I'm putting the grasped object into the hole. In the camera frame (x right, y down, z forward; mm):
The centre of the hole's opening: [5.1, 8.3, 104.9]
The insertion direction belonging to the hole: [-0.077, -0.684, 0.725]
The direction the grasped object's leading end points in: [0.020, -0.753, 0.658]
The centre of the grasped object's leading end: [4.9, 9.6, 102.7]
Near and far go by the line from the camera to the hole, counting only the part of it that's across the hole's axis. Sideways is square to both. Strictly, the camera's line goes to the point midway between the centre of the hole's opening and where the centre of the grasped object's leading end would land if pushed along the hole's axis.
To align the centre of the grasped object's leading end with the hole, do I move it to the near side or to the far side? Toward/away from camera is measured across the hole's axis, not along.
Far side
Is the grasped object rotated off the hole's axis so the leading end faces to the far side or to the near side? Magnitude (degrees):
Near side, 5 degrees
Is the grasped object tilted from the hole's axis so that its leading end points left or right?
Right
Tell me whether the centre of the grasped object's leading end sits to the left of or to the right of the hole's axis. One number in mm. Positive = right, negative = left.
0
